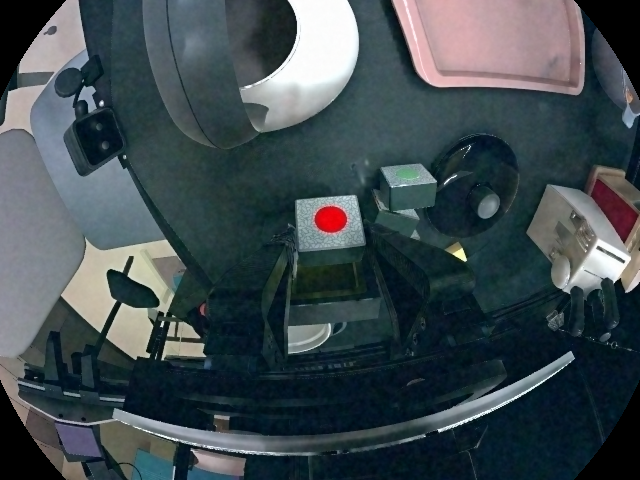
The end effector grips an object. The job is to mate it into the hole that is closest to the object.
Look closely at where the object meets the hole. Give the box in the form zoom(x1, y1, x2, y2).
zoom(250, 160, 410, 320)
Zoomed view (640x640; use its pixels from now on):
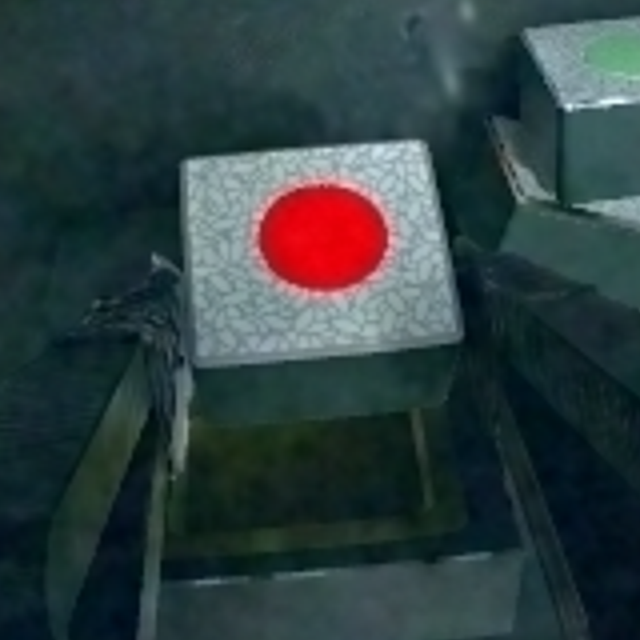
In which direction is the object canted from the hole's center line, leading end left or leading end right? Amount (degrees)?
4 degrees left
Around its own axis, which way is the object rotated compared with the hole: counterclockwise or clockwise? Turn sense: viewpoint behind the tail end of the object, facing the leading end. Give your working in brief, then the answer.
Across its leading end, its midline runs from (195, 329) to (431, 310)
Matched to the hole, that would run from (195, 326) to (432, 314)
So it's rolled about 2° counterclockwise
Final answer: counterclockwise
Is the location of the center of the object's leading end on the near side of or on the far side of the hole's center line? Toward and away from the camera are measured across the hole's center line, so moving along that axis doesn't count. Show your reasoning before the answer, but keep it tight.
Leading end at (314, 320), hole at (297, 431)
Gap along the axis ≈ 13.5 mm
Pushed straight in, it lands at (320, 381)
Its miss has a component of 47.2 px to the far side
Scale that way ≈ 4.23 px/mm
Offset = 47.2 / 4.23 = 11.2 mm
Final answer: far side
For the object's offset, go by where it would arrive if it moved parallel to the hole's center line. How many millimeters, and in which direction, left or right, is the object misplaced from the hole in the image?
4.5 mm, right
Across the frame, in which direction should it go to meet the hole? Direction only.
left
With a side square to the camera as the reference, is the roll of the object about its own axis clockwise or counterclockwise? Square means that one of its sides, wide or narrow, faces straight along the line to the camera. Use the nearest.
counterclockwise
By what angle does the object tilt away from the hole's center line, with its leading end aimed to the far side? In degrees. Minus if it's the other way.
19
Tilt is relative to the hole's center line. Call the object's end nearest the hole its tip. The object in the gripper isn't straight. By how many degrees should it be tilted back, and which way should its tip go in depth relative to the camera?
19°, tip toward the camera
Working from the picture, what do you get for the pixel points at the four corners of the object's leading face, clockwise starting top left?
(191, 239), (412, 222), (451, 410), (201, 432)
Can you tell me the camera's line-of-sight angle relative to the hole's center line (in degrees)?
44
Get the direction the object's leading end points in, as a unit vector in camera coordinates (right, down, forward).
[0.01, 0.53, 0.85]
